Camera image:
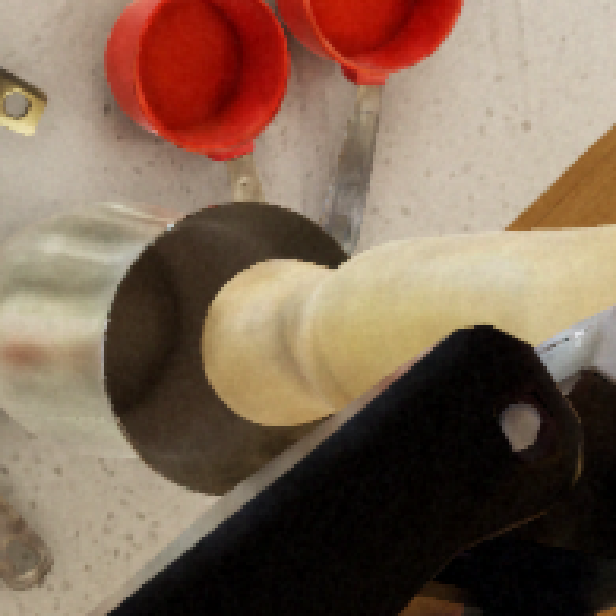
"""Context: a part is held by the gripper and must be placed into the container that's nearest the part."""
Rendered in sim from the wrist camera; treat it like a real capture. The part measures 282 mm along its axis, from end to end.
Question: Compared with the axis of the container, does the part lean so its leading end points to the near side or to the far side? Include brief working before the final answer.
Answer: Leading end at [282, 342]
50 mm back along its center line: [340, 340]
If it were straight, that would be at [374, 355]
The difference has a component of 34.1 px to the near side
At about 3.92 px/mm, that's 34.1 / 3.92 = 8.7 mm
Its back end leans asin(8.7 / 50) = 10° that way, so its leading end points to the far side
Answer: far side
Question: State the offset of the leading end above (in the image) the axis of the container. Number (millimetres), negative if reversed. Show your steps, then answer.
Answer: Leading end at [282, 342], container at [245, 347]
Gap along the axis ≈ 26.0 mm
Pushed straight in, it lands at [242, 336]
Its miss has a component of 10.6 px toward the top of the picture
Scale that way ≈ 3.71 px/mm
Offset = 10.6 / 3.71 = 2.9 mm
Answer: 2.9
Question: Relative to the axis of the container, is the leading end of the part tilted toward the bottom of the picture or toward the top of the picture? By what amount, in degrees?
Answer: down, 3 degrees
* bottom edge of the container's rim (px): [219, 494]
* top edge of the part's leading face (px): [295, 262]
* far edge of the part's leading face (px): [358, 353]
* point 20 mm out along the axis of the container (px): [276, 352]
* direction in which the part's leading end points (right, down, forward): [-0.41, 0.14, 0.90]
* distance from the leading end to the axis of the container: 3.3 mm
